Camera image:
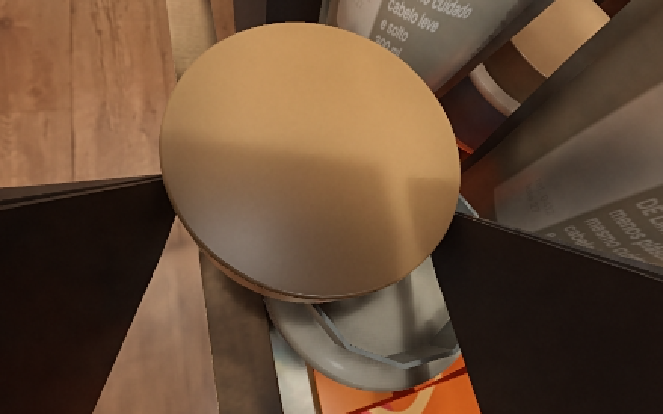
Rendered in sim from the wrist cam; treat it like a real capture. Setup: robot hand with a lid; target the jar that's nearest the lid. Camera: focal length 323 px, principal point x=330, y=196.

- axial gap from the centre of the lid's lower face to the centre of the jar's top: 10.7 mm
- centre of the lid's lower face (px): x=312, y=170
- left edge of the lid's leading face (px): x=176, y=158
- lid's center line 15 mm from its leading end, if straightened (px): x=321, y=148
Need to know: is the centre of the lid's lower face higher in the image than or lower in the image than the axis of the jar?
higher
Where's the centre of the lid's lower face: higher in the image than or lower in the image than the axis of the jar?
higher
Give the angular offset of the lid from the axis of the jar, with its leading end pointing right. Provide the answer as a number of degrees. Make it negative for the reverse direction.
0
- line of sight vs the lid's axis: 25°
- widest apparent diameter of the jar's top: 213 px
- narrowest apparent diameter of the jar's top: 186 px
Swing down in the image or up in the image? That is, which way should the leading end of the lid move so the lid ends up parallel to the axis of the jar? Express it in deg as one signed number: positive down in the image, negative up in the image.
0
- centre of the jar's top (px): x=402, y=252
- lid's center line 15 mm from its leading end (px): x=321, y=148
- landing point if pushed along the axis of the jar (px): x=306, y=183
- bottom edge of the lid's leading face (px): x=309, y=303
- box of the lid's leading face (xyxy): [175, 67, 426, 302]
